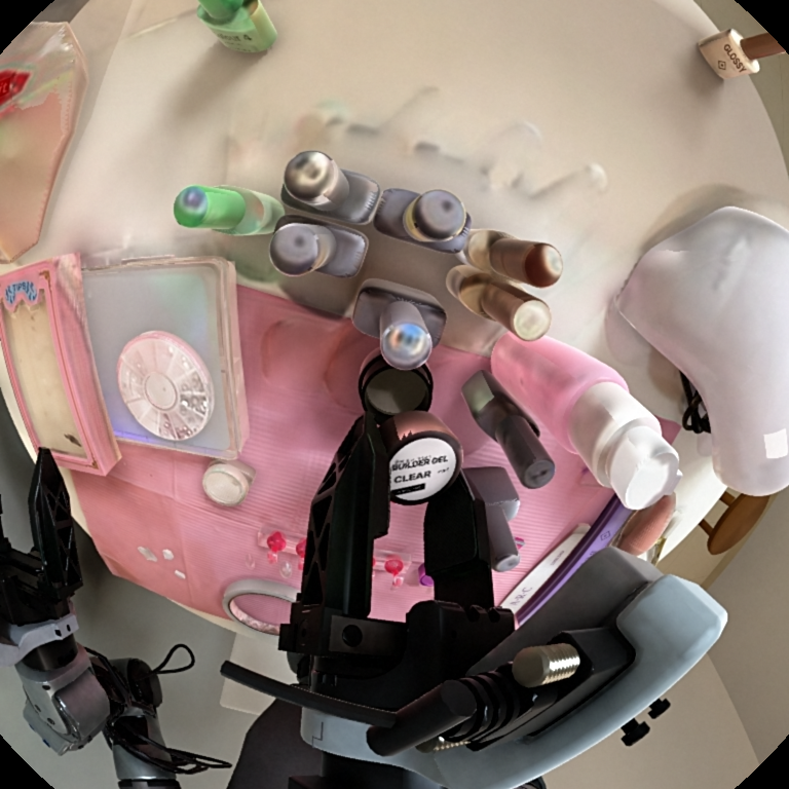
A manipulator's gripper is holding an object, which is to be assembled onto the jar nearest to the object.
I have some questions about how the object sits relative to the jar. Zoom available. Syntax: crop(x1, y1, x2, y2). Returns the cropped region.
crop(320, 300, 540, 520)
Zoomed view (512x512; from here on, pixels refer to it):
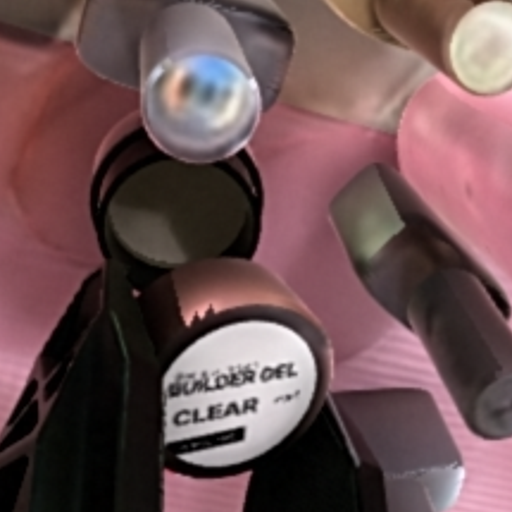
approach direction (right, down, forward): [-0.04, -0.43, 0.90]

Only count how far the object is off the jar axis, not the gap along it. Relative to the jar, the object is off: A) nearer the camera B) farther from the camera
B

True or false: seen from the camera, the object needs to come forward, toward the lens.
True
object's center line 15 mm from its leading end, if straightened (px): (212, 400)

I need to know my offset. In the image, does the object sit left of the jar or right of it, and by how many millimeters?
Right of it, 2.4 mm

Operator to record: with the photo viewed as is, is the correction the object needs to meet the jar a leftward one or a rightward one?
Leftward
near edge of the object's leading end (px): (196, 259)
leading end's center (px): (206, 349)
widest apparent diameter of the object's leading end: 204 px
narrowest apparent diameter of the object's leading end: 162 px

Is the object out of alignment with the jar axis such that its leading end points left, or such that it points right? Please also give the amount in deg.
left, 15°

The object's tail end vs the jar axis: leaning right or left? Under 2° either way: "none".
right
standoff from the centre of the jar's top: 22.8 mm
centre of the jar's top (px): (179, 229)
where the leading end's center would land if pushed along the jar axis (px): (198, 285)
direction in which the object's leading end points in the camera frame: [-0.30, -0.40, 0.87]
